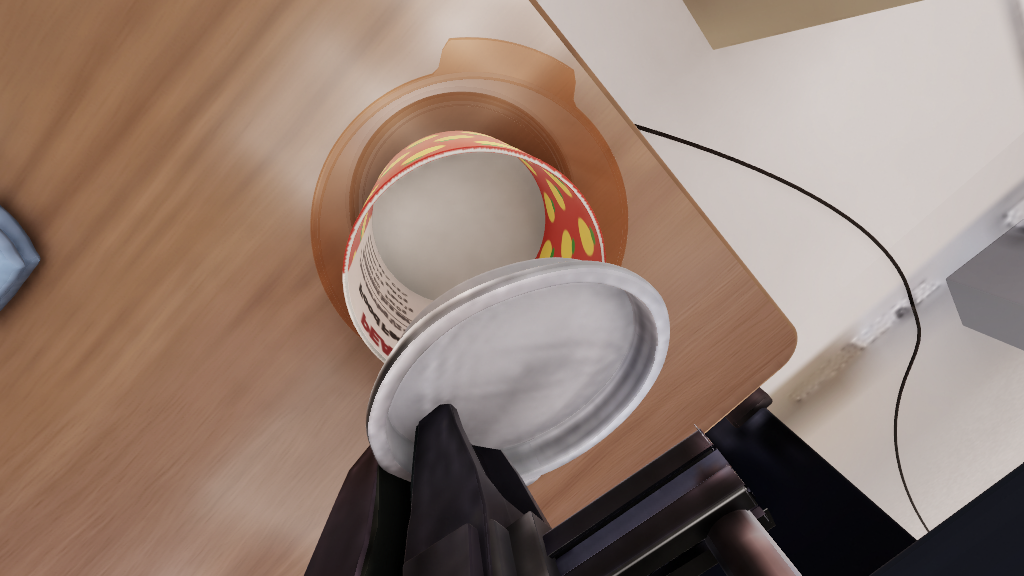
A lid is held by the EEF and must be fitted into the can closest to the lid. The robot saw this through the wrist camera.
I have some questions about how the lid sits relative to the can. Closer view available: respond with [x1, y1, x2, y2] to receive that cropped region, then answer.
[190, 20, 730, 560]
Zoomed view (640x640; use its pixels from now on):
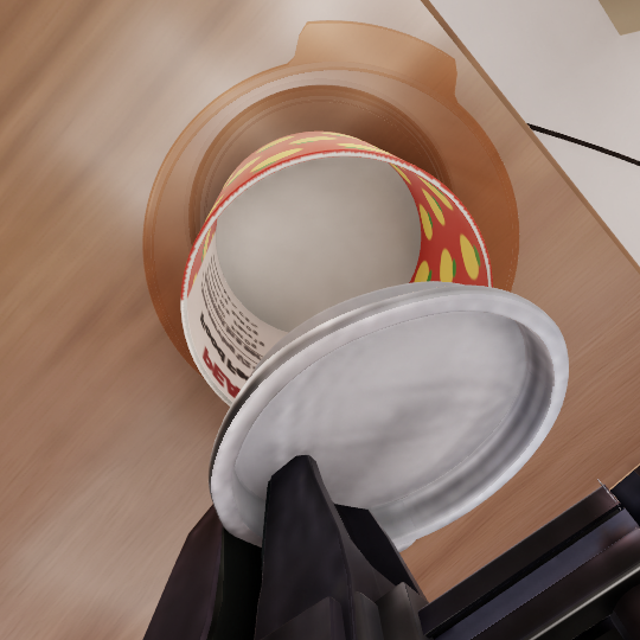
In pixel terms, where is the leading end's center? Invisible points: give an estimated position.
(387, 410)
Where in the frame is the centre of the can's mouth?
(345, 312)
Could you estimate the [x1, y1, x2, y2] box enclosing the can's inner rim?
[188, 157, 488, 436]
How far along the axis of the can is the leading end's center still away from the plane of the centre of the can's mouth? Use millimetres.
13.6 mm
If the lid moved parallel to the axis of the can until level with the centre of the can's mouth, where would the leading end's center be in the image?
(374, 375)
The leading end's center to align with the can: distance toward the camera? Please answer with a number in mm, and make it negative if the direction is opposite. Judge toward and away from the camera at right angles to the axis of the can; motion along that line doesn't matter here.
15.9
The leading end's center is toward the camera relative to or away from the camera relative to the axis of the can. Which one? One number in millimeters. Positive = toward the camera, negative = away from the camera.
-15.9
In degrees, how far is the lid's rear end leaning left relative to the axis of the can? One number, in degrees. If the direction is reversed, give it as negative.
-6
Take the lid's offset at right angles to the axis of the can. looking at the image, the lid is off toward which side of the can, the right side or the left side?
the right side
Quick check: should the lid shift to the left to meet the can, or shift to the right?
It should shift to the left.
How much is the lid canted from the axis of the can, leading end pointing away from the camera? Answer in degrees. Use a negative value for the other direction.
-18
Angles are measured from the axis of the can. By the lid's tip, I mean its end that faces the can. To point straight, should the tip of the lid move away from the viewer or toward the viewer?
away
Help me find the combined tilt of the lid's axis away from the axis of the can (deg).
18°
